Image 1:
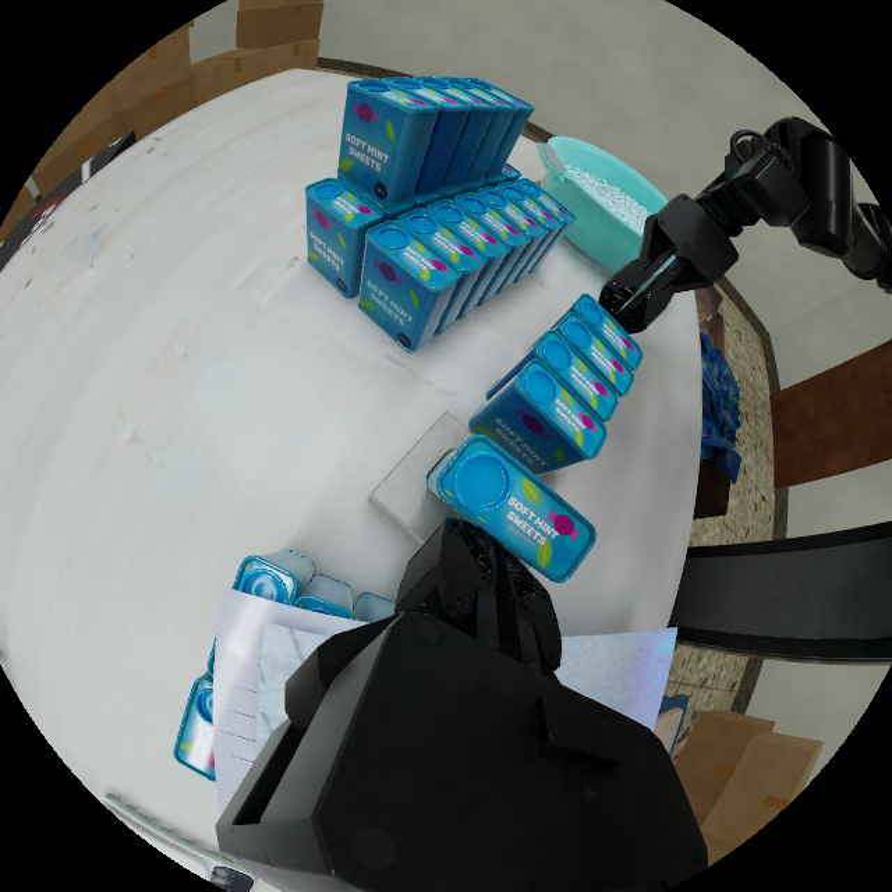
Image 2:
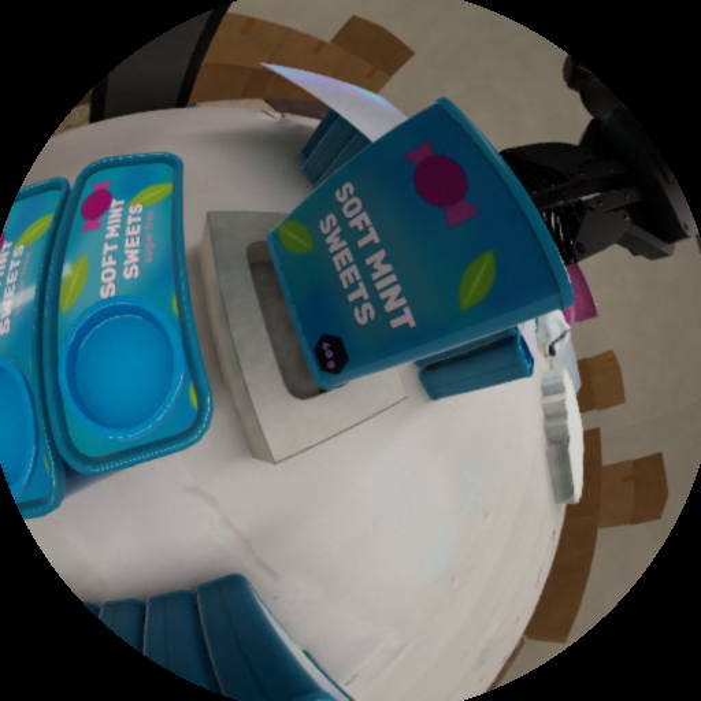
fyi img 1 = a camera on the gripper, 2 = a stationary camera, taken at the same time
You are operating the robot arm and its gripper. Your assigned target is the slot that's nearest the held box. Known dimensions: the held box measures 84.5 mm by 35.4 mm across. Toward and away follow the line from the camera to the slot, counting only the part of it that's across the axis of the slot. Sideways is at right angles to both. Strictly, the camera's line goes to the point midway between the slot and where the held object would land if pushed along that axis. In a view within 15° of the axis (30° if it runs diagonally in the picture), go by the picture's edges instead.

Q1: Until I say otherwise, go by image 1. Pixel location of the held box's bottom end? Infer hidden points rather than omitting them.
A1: (480, 501)
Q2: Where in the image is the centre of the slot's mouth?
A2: (480, 499)
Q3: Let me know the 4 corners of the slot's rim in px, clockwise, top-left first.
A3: (453, 442), (533, 515), (506, 554), (421, 480)
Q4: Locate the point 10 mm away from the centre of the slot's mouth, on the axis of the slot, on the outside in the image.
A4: (485, 497)
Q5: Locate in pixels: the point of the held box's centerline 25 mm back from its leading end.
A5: (487, 503)
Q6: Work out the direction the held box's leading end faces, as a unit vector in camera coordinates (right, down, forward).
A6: [-0.10, 0.10, 0.99]
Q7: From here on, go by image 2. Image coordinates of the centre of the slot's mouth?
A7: (297, 308)
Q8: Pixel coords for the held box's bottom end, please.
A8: (313, 302)
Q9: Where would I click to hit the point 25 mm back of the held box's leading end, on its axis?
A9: (351, 278)
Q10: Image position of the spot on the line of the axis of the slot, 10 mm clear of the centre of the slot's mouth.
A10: (306, 299)
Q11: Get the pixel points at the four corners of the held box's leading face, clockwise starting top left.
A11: (263, 228), (312, 237), (363, 374), (318, 394)
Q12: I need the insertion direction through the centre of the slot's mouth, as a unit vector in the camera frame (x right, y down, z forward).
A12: [-0.56, 0.30, 0.77]
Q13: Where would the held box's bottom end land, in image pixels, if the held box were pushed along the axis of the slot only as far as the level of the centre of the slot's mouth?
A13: (305, 310)
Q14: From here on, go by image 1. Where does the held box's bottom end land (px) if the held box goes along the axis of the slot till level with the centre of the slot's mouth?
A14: (476, 502)
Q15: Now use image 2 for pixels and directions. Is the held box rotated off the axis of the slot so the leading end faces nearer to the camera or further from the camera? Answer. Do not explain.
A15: nearer
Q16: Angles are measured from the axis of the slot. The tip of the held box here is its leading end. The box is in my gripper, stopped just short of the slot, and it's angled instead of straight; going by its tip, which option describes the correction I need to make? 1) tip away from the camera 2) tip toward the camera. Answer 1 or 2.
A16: 1
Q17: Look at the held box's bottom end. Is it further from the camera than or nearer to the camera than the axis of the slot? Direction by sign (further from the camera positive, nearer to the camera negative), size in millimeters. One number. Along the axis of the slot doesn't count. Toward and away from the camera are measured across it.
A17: +3.0
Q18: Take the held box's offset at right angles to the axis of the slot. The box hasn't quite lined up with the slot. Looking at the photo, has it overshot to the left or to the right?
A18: It has overshot to the right.
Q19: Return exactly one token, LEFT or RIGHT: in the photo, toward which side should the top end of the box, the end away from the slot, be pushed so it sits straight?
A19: LEFT
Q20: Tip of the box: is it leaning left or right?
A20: Left.
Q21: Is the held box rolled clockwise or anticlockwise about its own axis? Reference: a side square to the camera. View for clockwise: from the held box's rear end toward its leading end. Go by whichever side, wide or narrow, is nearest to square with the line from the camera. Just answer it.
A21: clockwise
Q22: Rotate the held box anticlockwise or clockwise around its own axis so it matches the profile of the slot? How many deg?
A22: 2.6° clockwise
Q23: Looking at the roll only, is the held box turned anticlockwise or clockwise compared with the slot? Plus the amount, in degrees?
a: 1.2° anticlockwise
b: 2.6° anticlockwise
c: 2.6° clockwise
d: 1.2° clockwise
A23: b
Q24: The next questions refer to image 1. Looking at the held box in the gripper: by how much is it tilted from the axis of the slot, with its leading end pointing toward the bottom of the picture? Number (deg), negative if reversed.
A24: -5.9
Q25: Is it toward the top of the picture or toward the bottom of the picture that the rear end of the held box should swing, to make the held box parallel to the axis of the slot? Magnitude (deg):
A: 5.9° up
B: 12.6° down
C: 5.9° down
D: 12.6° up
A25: A
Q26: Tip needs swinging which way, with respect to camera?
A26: Toward the camera.
